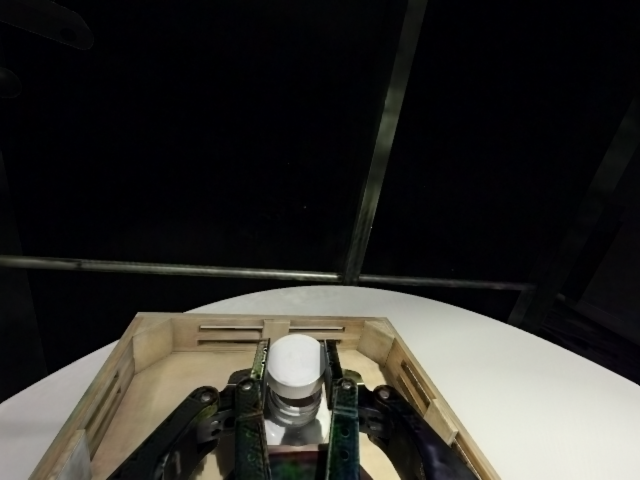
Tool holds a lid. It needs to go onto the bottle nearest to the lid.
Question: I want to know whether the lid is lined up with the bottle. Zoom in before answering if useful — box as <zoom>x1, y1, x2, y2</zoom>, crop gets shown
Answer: <zoom>240, 310, 350, 420</zoom>
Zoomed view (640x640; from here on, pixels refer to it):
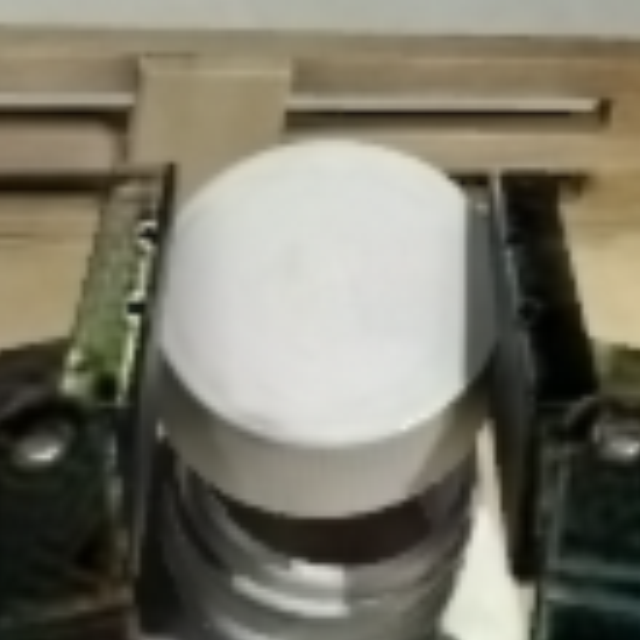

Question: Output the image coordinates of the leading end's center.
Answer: [326, 346]

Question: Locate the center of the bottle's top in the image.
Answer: [332, 437]

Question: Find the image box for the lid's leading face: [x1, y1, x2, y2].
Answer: [148, 205, 501, 520]

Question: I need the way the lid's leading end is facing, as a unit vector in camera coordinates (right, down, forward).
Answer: [-0.08, 0.89, 0.44]

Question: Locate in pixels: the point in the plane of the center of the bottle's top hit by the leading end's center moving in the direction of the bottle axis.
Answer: [308, 433]

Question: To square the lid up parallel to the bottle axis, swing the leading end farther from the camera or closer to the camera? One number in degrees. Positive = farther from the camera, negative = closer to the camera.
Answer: -7.0

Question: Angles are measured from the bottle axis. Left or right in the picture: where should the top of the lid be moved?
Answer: Right
